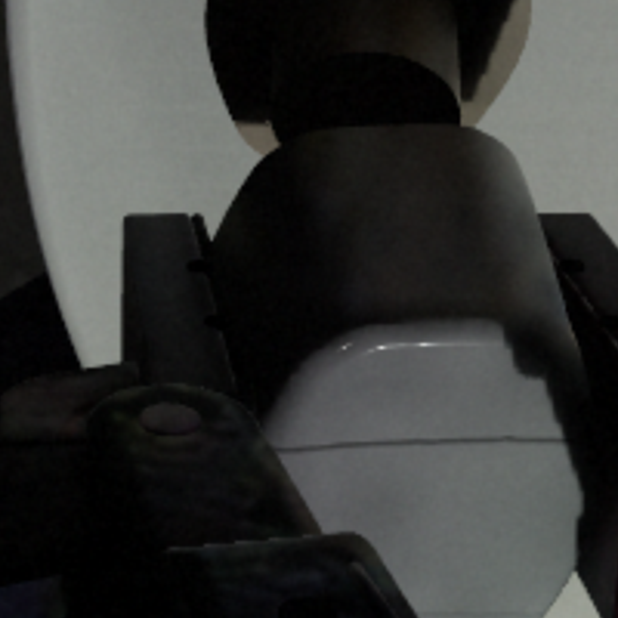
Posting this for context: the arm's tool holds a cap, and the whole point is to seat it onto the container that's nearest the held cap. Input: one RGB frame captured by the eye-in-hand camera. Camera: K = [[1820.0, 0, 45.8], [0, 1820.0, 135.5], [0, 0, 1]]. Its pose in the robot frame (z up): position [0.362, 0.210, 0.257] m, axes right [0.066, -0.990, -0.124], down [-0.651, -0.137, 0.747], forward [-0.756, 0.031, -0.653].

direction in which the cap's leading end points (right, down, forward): [-0.03, -0.62, 0.78]

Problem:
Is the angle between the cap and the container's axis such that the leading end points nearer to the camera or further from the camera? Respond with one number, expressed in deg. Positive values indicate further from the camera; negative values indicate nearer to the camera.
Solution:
9.4

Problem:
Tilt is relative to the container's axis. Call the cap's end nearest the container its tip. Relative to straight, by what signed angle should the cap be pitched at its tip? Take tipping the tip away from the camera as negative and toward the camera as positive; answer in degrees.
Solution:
+9.4°
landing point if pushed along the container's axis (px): (367, 136)
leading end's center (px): (365, 326)

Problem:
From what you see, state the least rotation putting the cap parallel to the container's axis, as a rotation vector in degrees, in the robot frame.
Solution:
[-8, -11, 0]

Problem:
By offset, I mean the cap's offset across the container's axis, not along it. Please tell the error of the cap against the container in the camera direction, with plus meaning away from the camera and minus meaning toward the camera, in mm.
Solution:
+2.7 mm

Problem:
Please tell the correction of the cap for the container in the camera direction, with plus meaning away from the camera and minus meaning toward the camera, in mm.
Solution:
-2.7 mm

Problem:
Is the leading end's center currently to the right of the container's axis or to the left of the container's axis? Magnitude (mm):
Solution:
0.1 mm right

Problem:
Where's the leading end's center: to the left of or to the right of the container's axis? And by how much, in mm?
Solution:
0.1 mm right

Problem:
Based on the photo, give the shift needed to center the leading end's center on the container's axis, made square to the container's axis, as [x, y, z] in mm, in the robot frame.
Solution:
[2.6, 0.6, 0.0]
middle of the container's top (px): (366, 118)

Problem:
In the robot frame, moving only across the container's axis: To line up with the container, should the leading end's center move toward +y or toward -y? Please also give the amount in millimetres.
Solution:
0.6 mm +y
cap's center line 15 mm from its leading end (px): (396, 454)

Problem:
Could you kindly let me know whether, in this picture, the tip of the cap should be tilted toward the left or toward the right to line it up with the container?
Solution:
The tip should be tilted toward the right.

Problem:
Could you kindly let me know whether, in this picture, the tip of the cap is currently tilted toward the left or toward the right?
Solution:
The tip is tilted toward the left.
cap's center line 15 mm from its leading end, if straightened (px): (363, 473)
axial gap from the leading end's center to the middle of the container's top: 22.5 mm
